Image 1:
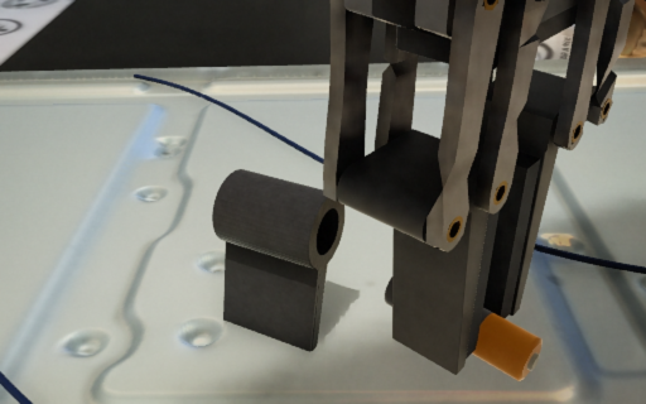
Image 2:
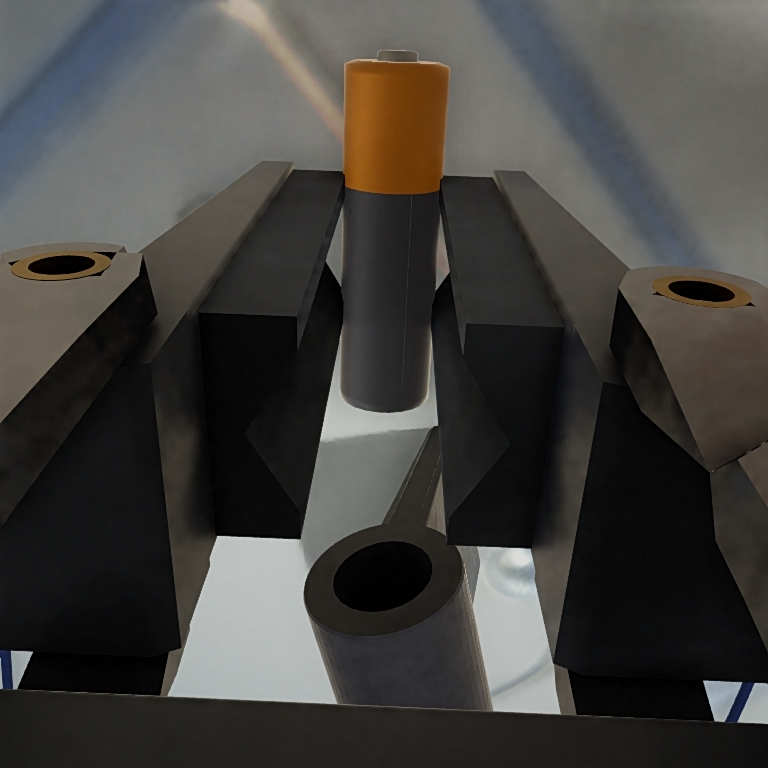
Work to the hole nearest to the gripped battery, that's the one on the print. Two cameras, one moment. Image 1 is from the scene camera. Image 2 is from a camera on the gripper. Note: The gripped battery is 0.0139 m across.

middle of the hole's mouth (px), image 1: (327,231)
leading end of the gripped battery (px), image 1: (395,284)
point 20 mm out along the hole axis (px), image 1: (381,246)
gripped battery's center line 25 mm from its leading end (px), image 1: (460,320)
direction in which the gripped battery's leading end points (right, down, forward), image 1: [-0.75, -0.39, 0.54]
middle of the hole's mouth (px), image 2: (382,574)
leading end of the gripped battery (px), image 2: (383,398)
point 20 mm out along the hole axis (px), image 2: (356,475)
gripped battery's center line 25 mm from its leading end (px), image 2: (390,242)
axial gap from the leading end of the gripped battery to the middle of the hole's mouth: 27.8 mm
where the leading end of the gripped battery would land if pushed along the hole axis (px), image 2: (415,535)
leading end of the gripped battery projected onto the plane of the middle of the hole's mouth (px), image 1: (320,261)

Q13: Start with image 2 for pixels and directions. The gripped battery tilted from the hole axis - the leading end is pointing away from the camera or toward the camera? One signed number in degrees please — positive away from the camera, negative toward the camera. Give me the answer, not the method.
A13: -1

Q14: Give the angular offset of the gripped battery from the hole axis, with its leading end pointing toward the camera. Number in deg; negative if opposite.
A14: 1

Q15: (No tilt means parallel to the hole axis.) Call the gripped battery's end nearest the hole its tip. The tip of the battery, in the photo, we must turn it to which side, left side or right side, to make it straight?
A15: right

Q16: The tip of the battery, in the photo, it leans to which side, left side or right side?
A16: left

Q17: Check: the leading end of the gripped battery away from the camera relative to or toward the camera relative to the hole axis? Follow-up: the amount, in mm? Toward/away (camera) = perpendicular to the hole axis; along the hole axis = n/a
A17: 7.8 mm away

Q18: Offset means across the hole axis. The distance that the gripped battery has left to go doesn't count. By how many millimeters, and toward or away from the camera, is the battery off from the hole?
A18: 7.8 mm away from the camera.
